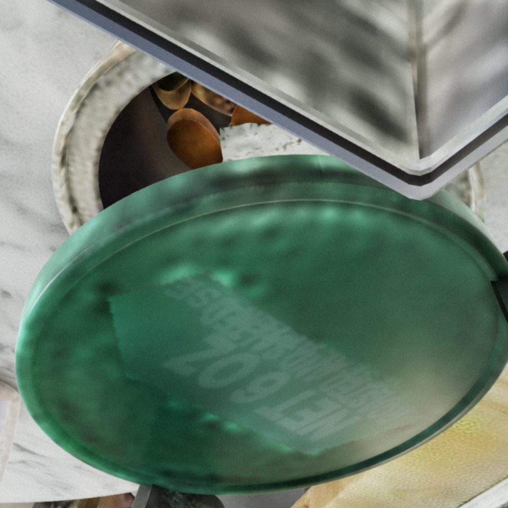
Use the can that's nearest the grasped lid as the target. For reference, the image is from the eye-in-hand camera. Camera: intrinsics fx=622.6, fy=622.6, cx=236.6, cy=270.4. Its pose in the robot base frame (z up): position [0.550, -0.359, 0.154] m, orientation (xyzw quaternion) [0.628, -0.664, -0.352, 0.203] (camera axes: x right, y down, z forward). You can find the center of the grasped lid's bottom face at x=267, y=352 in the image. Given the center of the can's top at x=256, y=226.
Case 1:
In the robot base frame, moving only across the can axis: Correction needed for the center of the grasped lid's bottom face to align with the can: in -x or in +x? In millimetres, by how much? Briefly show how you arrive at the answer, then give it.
Move right ≈ -6.8 mm, along [-0.23, -0.97, 0.00]
Move away from the camera ≈ -9.2 mm, along [-0.97, 0.23, 0.00]
x: -6.8 × -0.23 + -9.2 × -0.97 = 10.5 mm
Answer: 10.5 mm +x

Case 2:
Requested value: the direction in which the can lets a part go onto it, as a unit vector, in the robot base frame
[0.00, 0.00, -1.00]

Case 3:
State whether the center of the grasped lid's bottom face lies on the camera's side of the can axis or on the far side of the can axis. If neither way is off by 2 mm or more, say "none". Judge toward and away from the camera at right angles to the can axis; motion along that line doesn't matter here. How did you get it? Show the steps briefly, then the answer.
Leading end at x=267, y=352, can at x=256, y=226
Gap along the axis ≈ 23.1 mm
Pushed straight on, it lands at x=283, y=263
Its miss has a component of 31.5 px away from the camera
Scale that way ≈ 3.44 px/mm
Offset = 31.5 / 3.44 = 9.2 mm
Answer: far side

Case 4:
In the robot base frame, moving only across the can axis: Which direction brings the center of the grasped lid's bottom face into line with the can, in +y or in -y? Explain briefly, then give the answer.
Move right ≈ -6.8 mm, along [-0.23, -0.97, 0.00]
Move away from the camera ≈ -9.2 mm, along [-0.97, 0.23, 0.00]
y: -6.8 × -0.97 + -9.2 × 0.23 = 4.5 mm
Answer: +y

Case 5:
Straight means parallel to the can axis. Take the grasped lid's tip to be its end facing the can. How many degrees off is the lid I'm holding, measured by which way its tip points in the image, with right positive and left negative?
-15°

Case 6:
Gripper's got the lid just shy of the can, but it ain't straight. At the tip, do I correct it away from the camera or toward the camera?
Toward

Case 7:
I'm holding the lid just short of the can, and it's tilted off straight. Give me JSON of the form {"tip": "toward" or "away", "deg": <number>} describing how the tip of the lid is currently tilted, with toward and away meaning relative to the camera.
{"tip": "away", "deg": 3}

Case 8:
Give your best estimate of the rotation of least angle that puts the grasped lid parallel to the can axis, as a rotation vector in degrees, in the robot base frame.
[-16, 0, 0]
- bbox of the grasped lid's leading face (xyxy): [21, 153, 504, 467]
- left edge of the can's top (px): x=48, y=186
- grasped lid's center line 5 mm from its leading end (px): x=271, y=374
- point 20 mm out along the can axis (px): x=239, y=301
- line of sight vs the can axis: 44 degrees
